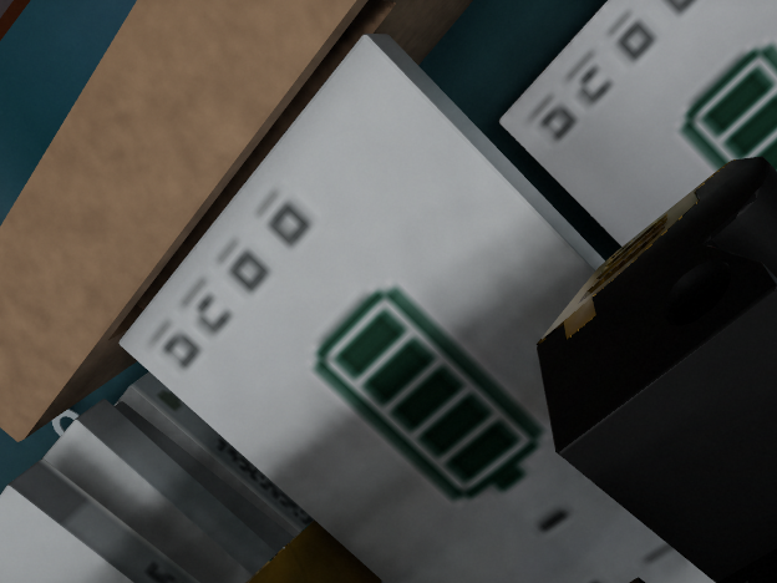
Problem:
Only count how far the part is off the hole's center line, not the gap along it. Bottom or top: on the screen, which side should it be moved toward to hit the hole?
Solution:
top

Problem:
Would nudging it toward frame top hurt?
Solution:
No

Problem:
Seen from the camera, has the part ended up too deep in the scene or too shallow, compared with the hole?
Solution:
Too deep

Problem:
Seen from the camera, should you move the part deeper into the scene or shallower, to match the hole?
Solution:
Shallower

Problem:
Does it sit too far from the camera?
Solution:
Yes.
